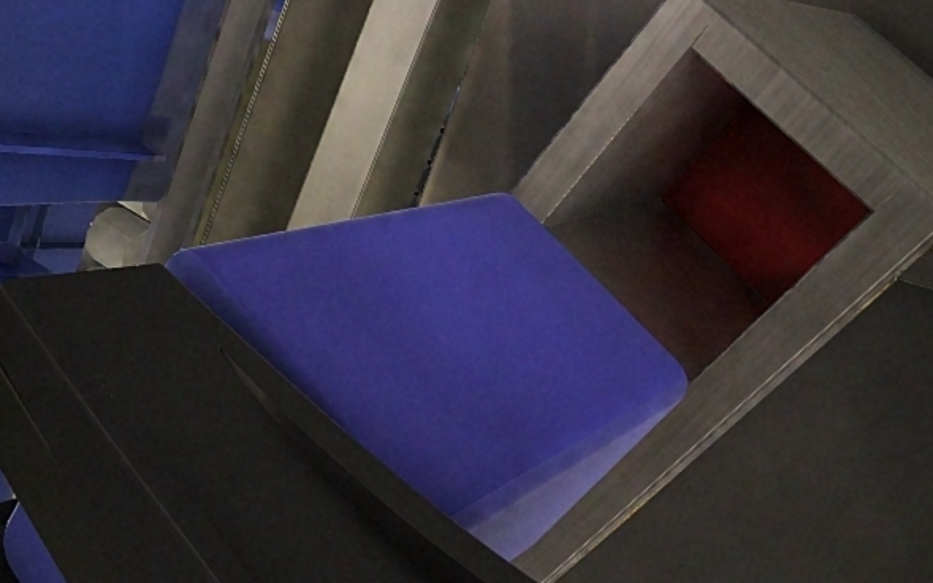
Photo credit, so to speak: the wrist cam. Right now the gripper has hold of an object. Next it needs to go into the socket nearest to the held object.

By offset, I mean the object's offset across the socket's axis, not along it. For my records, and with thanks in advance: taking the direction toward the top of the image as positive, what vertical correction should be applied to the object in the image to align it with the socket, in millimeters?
+14 mm

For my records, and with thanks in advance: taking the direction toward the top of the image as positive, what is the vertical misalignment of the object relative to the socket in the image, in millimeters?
-14 mm

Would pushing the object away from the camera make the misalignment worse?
Yes

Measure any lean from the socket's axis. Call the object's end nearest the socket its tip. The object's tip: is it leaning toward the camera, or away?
toward

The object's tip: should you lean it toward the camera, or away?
away
